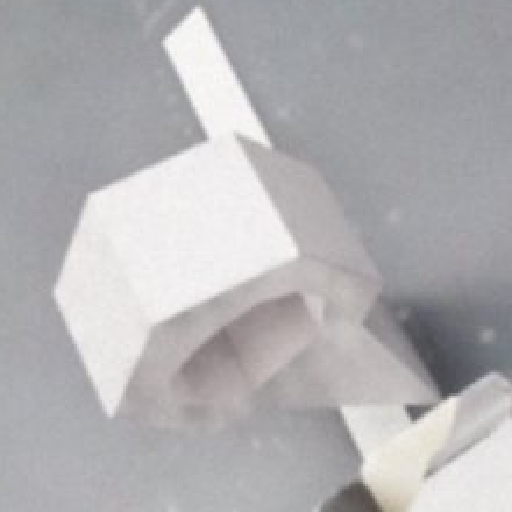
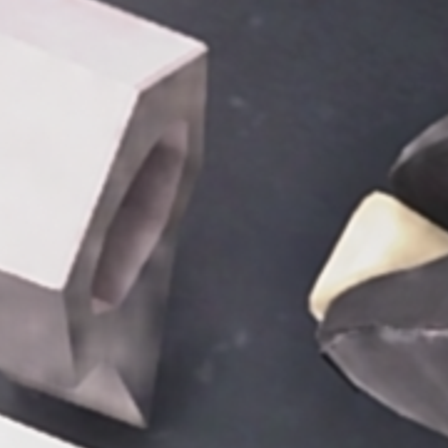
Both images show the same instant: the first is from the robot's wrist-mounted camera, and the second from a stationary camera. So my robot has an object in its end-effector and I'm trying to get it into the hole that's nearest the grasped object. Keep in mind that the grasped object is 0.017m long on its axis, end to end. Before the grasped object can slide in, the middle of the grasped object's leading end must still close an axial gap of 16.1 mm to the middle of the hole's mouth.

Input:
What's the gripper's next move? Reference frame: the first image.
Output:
Tilt the object's tail end 3° left and 13° toward the camera, pivoting on its leading end. Shift the object 11.9 mm left and 2.4 mm toward the camera. Then slide it straight in.
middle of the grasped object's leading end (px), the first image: (415, 425)
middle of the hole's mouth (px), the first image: (249, 351)
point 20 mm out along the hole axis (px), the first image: (327, 503)
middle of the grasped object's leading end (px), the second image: (338, 247)
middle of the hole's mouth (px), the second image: (142, 217)
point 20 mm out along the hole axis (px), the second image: (353, 298)
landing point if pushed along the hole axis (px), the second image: (185, 188)
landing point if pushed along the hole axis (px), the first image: (349, 308)
